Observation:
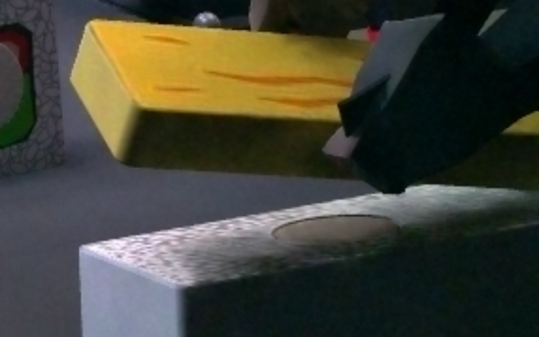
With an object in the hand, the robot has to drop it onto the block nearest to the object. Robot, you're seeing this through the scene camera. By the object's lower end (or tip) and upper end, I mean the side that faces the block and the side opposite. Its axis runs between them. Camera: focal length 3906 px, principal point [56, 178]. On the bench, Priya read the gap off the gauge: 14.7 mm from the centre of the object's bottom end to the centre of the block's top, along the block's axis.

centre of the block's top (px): [333, 228]
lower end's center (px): [318, 136]
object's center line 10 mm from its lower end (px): [337, 80]
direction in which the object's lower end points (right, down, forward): [-0.25, 0.83, 0.49]
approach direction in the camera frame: [0.08, 0.98, 0.20]
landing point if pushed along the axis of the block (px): [325, 230]

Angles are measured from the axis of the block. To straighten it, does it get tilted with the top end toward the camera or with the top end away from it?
Top away

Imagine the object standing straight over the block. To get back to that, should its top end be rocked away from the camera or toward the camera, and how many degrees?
Away from the camera, 18 degrees.

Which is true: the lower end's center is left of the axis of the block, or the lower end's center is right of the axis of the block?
left

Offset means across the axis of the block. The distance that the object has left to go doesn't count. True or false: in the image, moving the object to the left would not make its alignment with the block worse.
False

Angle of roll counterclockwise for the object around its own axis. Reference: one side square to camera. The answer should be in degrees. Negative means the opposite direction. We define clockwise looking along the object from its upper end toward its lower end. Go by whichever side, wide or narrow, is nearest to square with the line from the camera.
30

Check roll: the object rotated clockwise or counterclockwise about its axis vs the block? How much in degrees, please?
clockwise, 4°

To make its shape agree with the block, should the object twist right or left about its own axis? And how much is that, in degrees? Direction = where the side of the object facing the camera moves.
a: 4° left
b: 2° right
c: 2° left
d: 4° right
d

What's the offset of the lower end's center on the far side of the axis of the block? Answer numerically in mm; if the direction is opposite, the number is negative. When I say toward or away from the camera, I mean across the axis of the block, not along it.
-0.9

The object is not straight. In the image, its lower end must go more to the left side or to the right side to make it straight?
right

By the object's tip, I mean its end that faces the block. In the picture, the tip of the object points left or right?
left
